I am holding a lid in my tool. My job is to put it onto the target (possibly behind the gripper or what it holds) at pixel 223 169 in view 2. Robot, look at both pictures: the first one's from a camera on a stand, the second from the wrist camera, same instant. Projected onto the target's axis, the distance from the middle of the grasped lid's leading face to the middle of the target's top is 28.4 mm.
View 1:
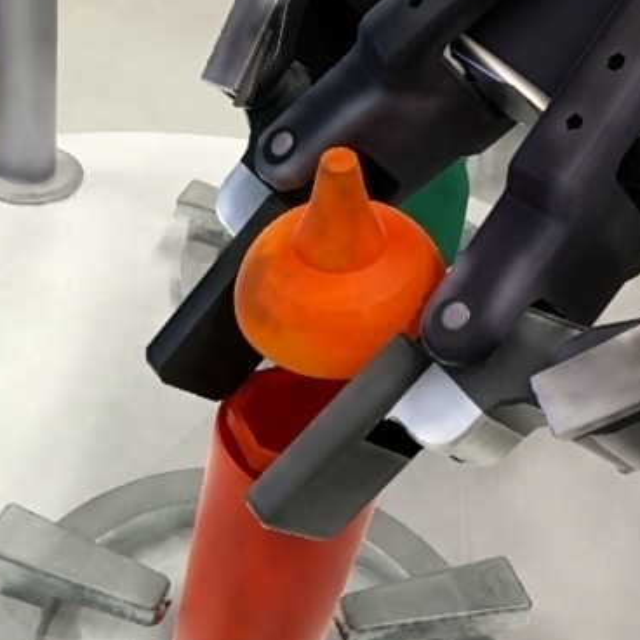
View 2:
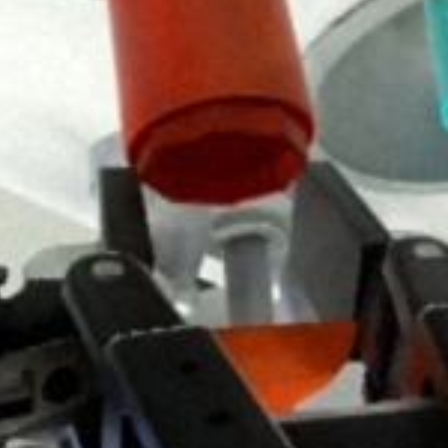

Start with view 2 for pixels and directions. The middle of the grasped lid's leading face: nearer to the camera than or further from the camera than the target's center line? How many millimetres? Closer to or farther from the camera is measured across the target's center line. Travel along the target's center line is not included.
further, 1 mm

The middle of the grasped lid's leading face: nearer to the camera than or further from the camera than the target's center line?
further
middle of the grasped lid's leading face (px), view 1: (341, 296)
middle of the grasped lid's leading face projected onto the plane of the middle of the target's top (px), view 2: (233, 170)

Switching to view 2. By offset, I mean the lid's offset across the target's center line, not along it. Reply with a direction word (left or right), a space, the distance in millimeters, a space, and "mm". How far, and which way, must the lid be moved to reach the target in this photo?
left 2 mm

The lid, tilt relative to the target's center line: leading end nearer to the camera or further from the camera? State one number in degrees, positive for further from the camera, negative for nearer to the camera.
-15.4
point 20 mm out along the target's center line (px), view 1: (328, 329)
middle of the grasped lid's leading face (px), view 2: (245, 327)
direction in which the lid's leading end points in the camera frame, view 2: [0.01, -0.95, 0.32]
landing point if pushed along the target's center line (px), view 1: (314, 420)

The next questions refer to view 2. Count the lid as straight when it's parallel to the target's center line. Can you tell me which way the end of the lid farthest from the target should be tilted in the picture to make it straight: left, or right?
Right
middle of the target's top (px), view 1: (309, 413)
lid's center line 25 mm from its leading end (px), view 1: (335, 177)
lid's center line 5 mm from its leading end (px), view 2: (246, 359)
